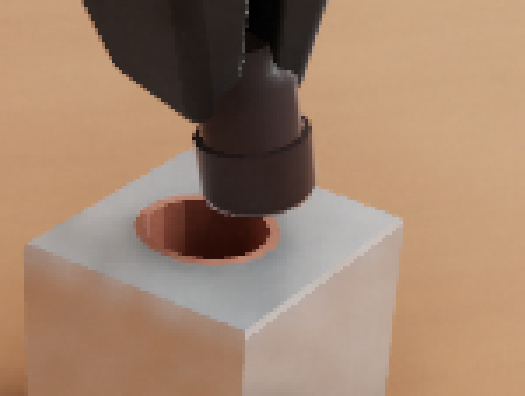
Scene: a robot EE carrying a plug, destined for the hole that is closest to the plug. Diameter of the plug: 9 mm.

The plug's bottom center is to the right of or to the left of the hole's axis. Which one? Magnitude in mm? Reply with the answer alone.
4.0 mm right
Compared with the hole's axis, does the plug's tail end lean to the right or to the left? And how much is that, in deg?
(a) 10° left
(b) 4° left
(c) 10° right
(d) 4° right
a
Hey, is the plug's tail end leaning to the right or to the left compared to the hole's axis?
left
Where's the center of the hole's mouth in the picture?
[208, 228]
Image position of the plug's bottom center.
[260, 196]
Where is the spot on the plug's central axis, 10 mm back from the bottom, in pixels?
[244, 78]
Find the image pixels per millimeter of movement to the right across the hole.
12.7
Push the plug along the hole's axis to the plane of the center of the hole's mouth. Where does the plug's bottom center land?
[258, 233]
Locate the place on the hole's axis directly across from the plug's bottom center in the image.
[209, 191]
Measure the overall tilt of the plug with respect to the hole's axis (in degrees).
10
